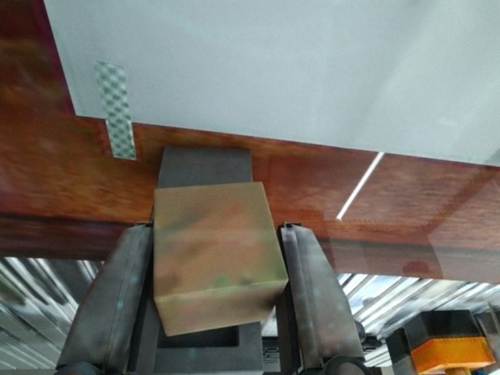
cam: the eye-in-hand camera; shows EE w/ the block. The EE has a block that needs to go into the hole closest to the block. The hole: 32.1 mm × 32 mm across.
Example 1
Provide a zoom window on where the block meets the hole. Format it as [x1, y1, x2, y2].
[130, 145, 360, 375]
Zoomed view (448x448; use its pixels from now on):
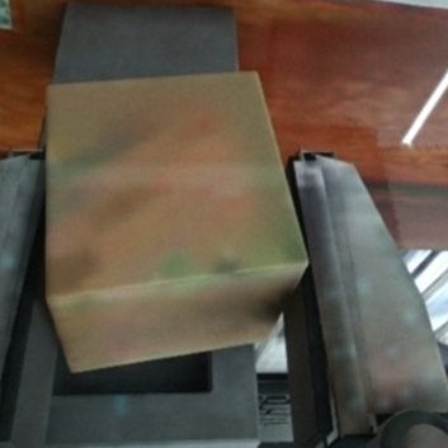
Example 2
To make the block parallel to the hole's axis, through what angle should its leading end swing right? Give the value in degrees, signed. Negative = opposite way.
2
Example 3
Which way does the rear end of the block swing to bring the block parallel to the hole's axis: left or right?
Left
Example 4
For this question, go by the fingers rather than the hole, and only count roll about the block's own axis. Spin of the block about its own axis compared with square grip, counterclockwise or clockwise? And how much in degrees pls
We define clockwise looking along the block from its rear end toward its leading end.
Counterclockwise, 9 deg
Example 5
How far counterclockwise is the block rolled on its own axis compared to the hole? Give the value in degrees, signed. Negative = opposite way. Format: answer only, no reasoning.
9
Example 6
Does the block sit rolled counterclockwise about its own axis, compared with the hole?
Yes
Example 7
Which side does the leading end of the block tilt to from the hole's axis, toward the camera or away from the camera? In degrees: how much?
Away, 1 deg
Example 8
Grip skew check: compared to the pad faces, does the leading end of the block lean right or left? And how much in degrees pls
Left, 3 deg
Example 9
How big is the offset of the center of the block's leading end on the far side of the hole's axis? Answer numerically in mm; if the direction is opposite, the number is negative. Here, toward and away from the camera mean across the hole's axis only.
-3
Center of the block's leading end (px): (161, 261)
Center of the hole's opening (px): (131, 306)
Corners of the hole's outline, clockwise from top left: (61, 231), (210, 232), (212, 392), (35, 396)
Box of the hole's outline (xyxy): [35, 231, 212, 396]
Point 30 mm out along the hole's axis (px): (124, 240)
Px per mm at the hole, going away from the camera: 5.0
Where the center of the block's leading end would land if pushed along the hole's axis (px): (161, 318)
